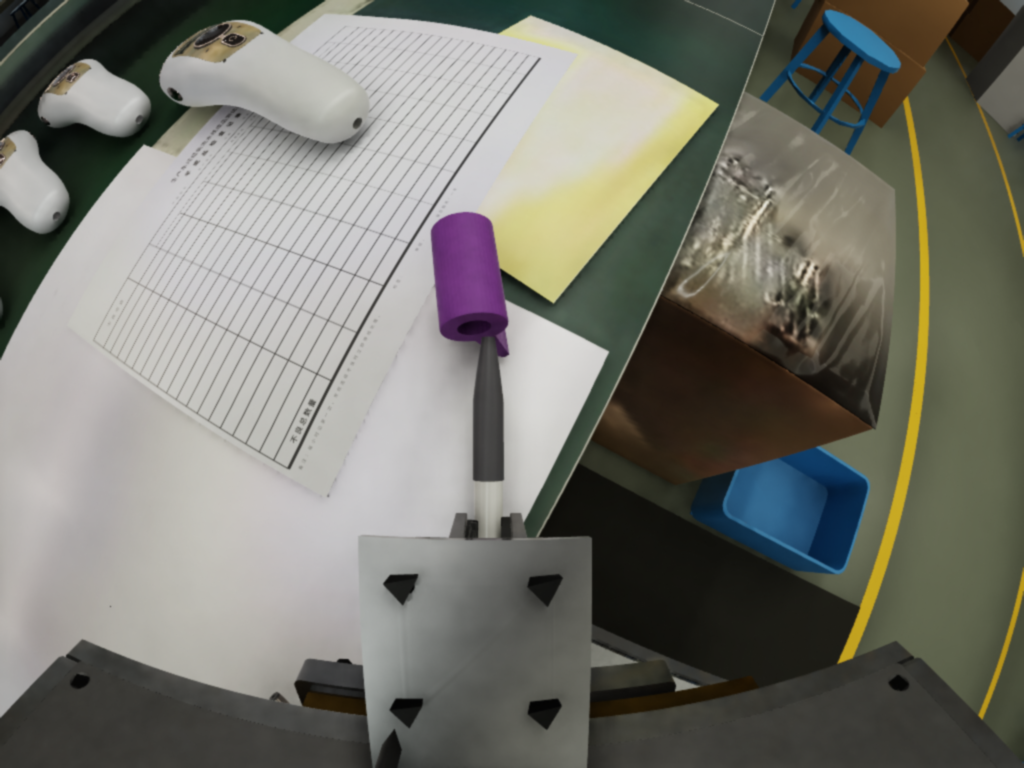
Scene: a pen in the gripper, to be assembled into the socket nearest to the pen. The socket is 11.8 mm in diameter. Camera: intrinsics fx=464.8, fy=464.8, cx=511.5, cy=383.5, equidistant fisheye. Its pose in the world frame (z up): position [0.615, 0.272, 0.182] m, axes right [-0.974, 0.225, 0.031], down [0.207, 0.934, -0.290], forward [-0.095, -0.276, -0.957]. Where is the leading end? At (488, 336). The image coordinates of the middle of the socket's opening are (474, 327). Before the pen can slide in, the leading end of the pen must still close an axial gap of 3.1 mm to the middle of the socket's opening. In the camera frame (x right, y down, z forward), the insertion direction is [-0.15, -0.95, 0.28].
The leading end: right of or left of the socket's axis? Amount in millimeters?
right, 4 mm
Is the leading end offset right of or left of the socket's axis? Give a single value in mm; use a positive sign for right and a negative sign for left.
4
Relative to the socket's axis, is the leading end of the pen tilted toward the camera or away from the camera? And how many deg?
toward, 12°
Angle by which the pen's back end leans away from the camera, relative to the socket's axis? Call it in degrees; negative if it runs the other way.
12
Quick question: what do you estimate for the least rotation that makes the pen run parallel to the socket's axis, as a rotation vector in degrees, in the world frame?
[12, -1, 8]
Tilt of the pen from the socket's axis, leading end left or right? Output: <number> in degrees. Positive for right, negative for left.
8
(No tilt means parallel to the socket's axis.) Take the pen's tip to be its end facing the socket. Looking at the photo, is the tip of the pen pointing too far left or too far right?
It's pointing too far right.
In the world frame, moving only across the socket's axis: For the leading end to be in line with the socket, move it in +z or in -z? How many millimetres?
+z, 2 mm
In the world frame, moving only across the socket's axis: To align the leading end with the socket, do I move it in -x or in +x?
+x
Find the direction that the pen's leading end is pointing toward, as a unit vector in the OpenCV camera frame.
[0.00, -1.00, 0.08]
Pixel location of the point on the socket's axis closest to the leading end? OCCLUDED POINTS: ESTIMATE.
(475, 336)
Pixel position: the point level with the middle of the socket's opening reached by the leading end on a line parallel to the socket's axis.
(487, 328)
